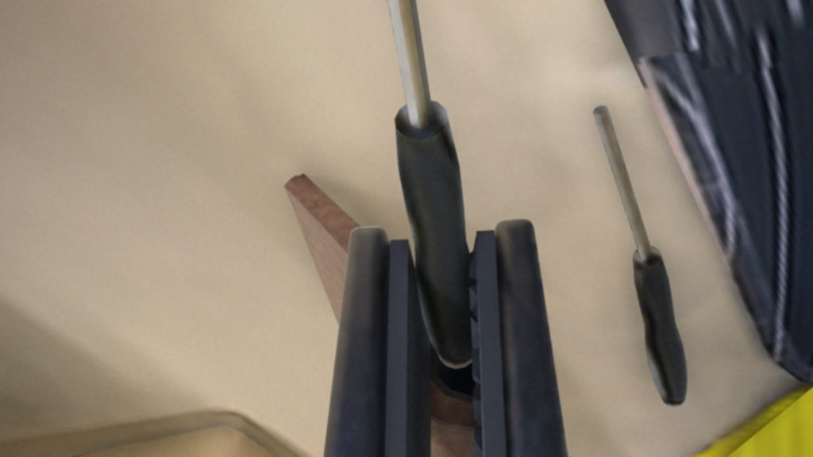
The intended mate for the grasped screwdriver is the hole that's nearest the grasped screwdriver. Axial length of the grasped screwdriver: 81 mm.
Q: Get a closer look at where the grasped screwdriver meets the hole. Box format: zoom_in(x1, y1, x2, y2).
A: zoom_in(320, 150, 590, 420)
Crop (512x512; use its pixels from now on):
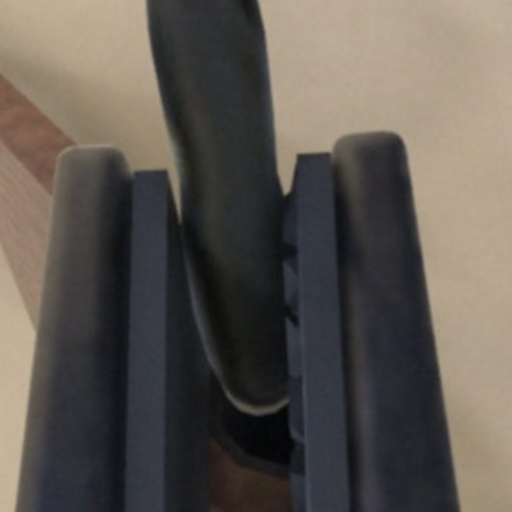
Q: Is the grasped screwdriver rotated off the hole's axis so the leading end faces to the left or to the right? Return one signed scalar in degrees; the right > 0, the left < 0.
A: -1
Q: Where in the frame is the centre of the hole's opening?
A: [293, 396]
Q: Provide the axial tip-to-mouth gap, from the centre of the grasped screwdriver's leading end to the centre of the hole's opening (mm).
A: 2.8
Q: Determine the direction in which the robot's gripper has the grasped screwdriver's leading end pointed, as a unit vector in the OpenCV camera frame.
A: [0.12, 0.57, 0.82]
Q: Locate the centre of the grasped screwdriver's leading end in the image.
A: [260, 383]
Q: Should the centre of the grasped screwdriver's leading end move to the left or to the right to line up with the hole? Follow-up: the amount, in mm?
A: 2.1 mm right
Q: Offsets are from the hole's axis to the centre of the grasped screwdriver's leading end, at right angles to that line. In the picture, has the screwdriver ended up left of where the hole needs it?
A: Yes
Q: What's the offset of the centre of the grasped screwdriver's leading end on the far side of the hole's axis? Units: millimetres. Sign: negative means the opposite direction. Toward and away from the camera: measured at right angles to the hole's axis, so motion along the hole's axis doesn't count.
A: -0.2
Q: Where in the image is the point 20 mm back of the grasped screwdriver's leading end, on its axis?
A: [237, 236]
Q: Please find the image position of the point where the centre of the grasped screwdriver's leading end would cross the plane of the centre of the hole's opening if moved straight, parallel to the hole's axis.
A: [264, 403]
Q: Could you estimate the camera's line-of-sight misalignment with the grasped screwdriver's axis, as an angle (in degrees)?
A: 26
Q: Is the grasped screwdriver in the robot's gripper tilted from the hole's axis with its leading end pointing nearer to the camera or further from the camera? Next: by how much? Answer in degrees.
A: 6° further
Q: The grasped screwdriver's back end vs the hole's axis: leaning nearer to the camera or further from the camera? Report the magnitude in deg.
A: 6° nearer
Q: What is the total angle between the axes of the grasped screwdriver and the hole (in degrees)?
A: 6
